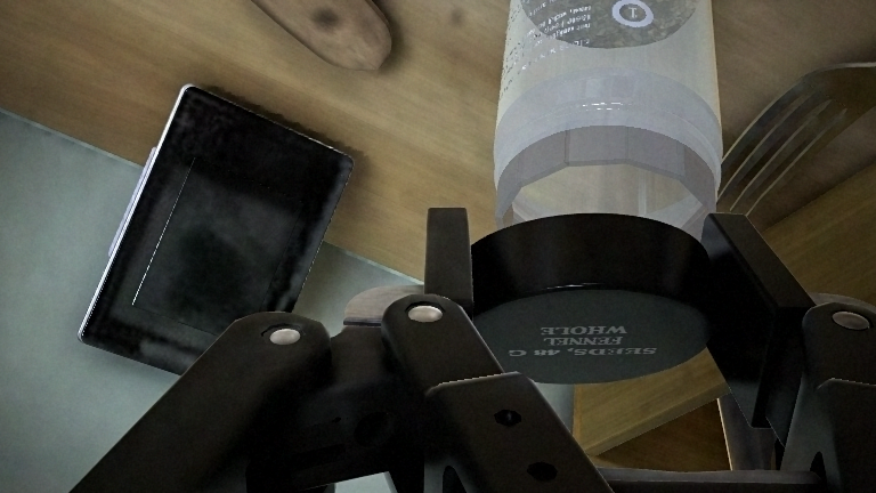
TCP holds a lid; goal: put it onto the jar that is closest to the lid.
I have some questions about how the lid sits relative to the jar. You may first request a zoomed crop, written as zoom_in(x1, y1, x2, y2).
zoom_in(390, 20, 810, 440)
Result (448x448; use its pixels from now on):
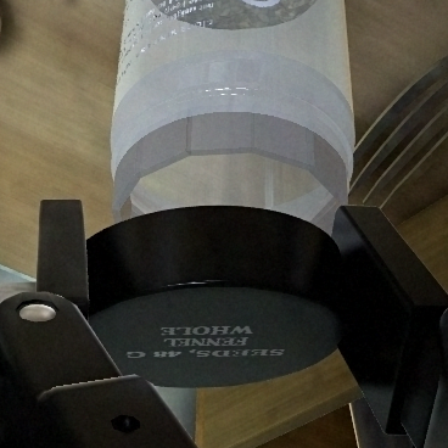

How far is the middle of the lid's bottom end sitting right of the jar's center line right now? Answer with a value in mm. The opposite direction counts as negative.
-5

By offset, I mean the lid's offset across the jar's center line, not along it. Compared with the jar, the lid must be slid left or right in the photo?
Right

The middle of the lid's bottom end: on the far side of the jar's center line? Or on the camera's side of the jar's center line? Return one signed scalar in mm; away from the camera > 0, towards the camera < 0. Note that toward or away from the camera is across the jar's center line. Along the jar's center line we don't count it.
2

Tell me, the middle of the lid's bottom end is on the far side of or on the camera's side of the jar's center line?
Far side

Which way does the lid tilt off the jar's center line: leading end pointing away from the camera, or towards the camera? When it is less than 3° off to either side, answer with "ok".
Towards

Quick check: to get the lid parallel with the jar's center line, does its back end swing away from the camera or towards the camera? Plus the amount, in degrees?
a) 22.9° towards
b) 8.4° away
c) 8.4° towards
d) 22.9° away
c

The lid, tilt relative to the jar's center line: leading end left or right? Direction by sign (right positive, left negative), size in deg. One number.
-5.0

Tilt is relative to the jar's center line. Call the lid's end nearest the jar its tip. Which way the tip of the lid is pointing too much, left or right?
It points too much to the left.
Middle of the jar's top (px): (228, 224)
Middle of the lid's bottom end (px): (200, 271)
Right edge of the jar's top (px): (348, 226)
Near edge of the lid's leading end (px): (202, 204)
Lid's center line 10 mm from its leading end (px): (204, 324)
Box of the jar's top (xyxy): [113, 147, 348, 286]
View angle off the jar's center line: 53.1°
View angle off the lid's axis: 64.3°
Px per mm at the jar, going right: 5.7
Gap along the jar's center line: 9 mm
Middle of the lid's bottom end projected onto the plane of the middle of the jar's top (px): (202, 231)
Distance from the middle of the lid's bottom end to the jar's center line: 5 mm
